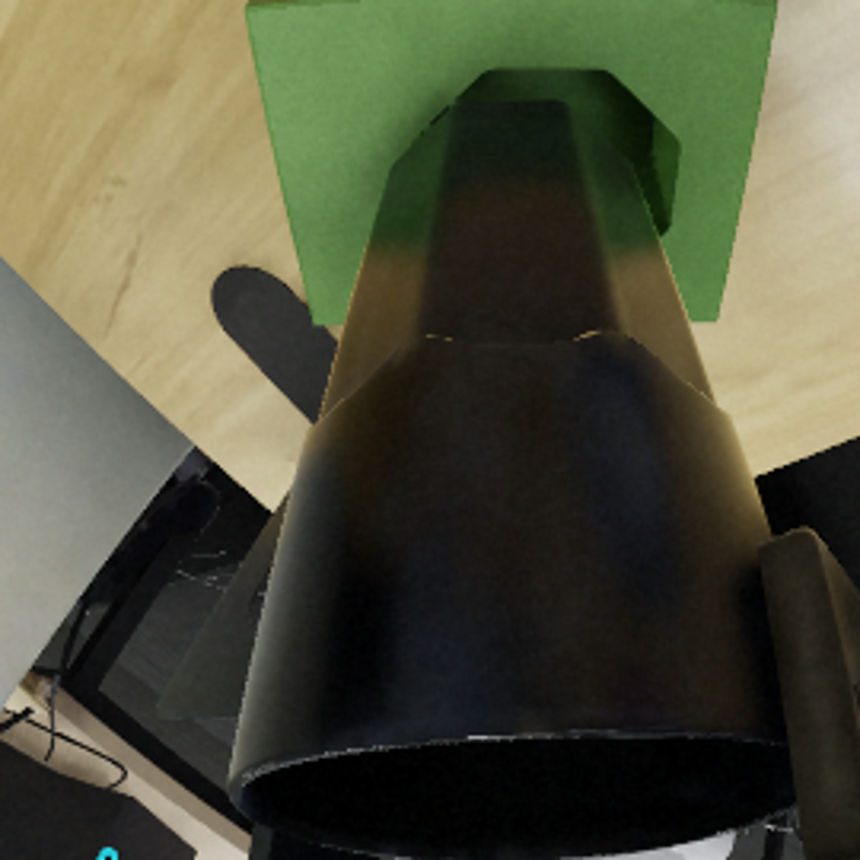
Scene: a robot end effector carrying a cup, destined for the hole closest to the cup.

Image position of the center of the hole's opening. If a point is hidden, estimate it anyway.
(545, 185)
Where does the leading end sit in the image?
(510, 200)
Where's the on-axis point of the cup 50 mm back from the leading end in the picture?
(516, 362)
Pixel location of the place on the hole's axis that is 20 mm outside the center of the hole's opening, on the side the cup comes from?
(547, 238)
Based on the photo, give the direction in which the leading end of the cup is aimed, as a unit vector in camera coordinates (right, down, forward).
[-0.05, -0.78, 0.63]
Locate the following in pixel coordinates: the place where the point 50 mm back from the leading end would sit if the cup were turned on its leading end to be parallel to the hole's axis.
(507, 359)
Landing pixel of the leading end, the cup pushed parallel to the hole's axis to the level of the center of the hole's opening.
(510, 189)
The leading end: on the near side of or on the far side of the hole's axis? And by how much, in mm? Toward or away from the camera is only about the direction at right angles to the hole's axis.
far side, 0.9 mm
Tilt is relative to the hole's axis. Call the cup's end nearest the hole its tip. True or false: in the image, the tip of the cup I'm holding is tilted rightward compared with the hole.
False
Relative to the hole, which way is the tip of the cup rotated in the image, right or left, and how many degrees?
Left, 1.9 degrees
